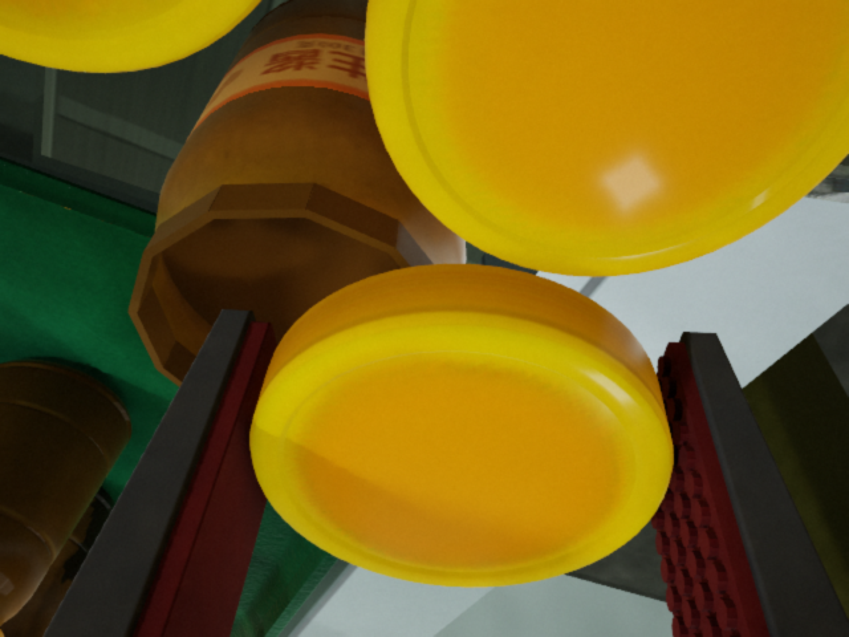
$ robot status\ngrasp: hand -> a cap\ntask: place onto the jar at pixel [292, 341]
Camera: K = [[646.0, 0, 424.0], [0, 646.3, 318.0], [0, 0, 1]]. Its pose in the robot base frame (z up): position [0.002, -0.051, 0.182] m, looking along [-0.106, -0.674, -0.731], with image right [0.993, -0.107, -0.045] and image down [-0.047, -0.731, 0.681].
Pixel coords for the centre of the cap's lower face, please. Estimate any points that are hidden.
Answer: [458, 424]
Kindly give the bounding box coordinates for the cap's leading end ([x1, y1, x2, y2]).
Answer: [264, 264, 659, 533]
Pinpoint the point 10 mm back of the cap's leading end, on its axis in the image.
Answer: [456, 478]
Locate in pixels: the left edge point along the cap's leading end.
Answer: [264, 394]
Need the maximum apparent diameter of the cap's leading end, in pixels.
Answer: 396 px
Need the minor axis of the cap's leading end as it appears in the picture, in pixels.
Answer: 268 px
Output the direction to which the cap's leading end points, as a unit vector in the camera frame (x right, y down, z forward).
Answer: [0.07, -0.63, 0.77]
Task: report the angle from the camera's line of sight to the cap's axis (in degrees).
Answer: 49°
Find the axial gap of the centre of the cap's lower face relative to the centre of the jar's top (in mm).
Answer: 13.2 mm
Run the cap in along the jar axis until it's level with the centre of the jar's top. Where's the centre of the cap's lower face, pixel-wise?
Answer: [459, 360]
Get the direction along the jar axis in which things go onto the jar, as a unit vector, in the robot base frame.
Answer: [0.00, 0.00, -1.00]
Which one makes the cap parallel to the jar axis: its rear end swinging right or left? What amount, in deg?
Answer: right, 2°
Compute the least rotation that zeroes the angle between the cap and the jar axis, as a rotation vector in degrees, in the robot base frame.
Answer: [4, 1, 0]
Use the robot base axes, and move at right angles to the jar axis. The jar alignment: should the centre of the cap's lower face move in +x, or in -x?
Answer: -x
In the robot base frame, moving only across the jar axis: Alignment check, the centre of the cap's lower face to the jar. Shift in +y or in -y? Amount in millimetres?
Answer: +y, 6.3 mm
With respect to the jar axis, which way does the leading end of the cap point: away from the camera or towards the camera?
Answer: away
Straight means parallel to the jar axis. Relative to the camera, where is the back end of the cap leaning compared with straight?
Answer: Toward the camera
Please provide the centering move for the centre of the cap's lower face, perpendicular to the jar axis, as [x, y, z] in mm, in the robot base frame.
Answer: [-27.0, 6.3, 0.0]
